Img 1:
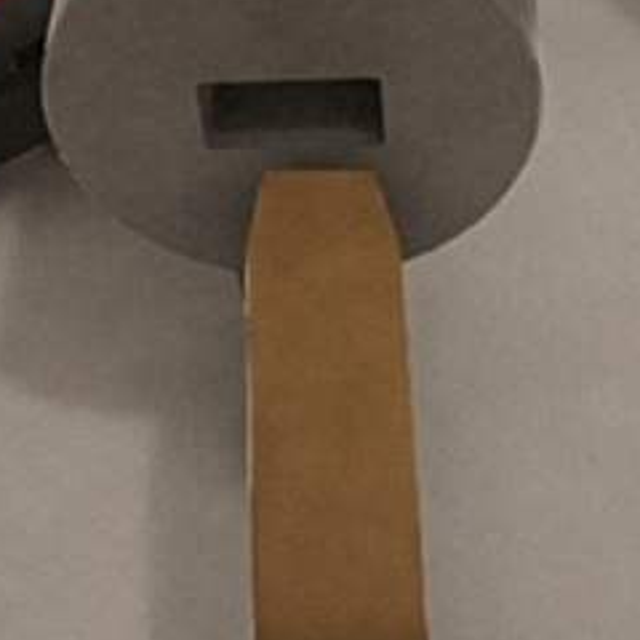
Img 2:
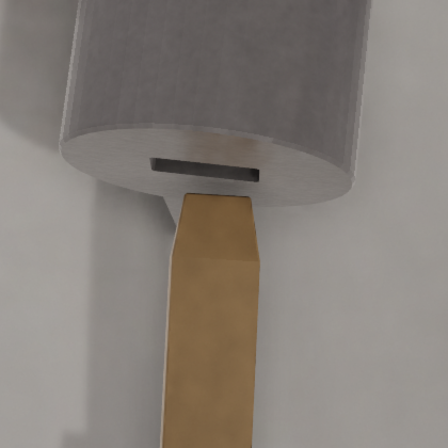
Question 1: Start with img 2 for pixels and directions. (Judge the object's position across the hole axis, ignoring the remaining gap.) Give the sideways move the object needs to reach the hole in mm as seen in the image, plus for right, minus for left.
-2.1 mm
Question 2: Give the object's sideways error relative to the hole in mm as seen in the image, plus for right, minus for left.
+2.1 mm
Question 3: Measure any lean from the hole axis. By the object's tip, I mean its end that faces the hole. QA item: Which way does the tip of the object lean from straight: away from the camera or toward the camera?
The tip leans 8° toward the camera.
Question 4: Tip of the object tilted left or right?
Left
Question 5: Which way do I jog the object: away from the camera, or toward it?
toward
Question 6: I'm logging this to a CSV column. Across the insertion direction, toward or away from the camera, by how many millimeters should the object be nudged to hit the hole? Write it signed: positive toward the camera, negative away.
4.7
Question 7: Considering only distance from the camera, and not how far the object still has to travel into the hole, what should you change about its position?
Move it closer to the camera
